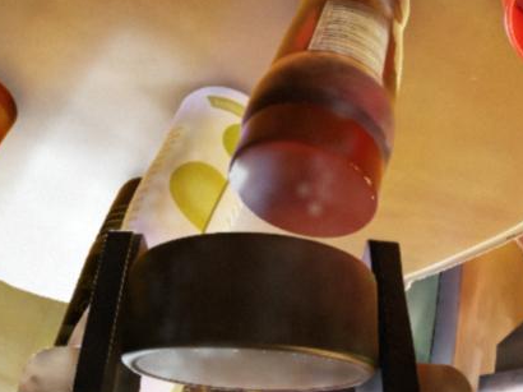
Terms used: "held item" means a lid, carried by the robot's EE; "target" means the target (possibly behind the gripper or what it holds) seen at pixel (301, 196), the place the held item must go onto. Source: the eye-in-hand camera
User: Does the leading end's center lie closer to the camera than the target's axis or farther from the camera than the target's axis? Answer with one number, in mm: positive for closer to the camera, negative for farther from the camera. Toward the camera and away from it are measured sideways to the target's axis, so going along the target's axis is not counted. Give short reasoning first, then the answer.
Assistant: Leading end at x=253, y=283, target at x=301, y=196
Gap along the axis ≈ 35.0 mm
Pushed straight on, it lands at x=293, y=156
Its miss has a component of 35.5 px closer to the camera
Scale that way ≈ 2.47 px/mm
Offset = 35.5 / 2.47 = 14.4 mm
Answer: +14.4
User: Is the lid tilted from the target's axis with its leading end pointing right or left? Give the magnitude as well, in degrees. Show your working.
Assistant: Leading end at x=253, y=283
10 mm back along its center line: x=251, y=331
If it were straight, that would be at x=239, y=327
The difference has a component of 12.7 px right
At about 5.11 px/mm, that's 12.7 / 5.11 = 2.5 mm
Its rear end leans asin(2.5 / 10) = 14° that way, so its leading end points left
Answer: left, 14 deg
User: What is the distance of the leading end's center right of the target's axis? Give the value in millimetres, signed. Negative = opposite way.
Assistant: -4.8
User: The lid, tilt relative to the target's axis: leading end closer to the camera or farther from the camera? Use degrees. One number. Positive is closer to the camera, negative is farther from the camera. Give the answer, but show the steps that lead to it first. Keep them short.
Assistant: If it were straight, the lid would be seen about 65° from end-on
It's seen about 70° from end-on
Its rear end leans 70 - 65 = 5° farther from the camera, so its leading end points closer to the camera
Answer: +5
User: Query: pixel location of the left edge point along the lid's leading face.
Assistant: x=130, y=275
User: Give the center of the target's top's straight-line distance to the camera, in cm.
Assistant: 13.2 cm
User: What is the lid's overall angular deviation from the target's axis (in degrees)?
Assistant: 15 deg
